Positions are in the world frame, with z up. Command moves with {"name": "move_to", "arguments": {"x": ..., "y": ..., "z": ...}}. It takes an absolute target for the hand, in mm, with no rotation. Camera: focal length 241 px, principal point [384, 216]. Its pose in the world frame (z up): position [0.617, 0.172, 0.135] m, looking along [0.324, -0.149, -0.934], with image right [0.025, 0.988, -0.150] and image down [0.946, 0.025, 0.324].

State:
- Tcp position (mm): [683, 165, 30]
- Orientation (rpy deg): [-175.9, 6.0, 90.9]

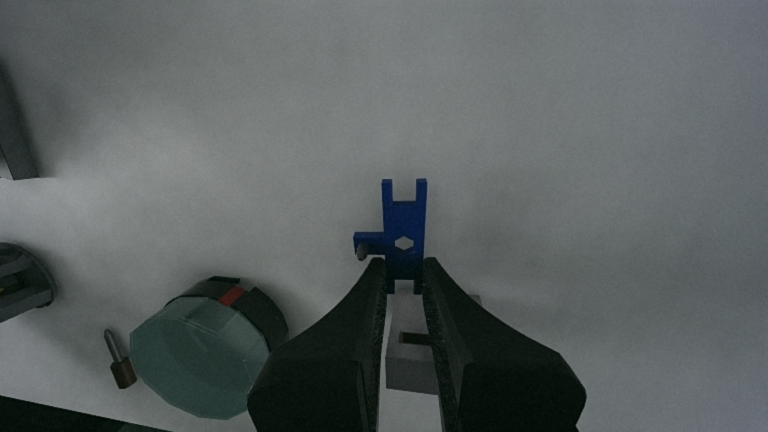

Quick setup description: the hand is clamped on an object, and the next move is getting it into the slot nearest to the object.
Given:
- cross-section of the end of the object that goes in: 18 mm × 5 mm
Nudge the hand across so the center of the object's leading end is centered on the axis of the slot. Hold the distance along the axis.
{"name": "move_to", "arguments": {"x": 683, "y": 175, "z": 41}}
